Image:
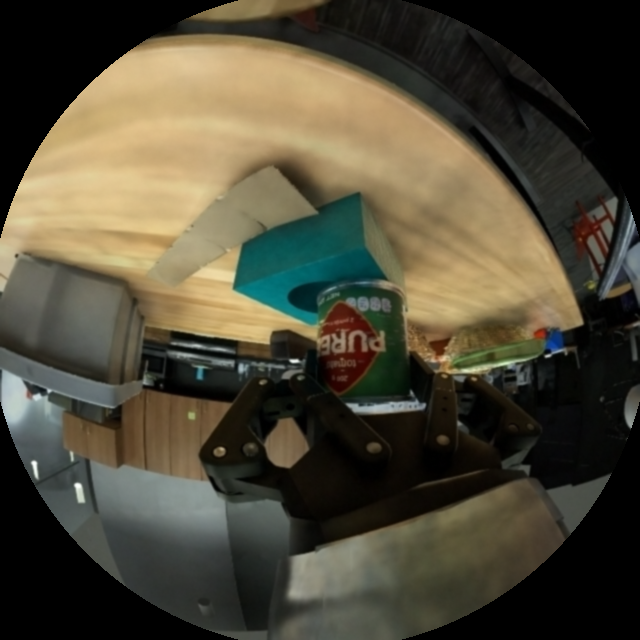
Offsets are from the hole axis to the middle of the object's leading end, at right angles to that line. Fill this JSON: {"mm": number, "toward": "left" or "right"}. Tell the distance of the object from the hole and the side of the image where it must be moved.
{"mm": 24.2, "toward": "left"}

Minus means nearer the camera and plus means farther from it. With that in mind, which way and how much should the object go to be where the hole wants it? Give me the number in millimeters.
+7.6 mm

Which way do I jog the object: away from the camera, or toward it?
away
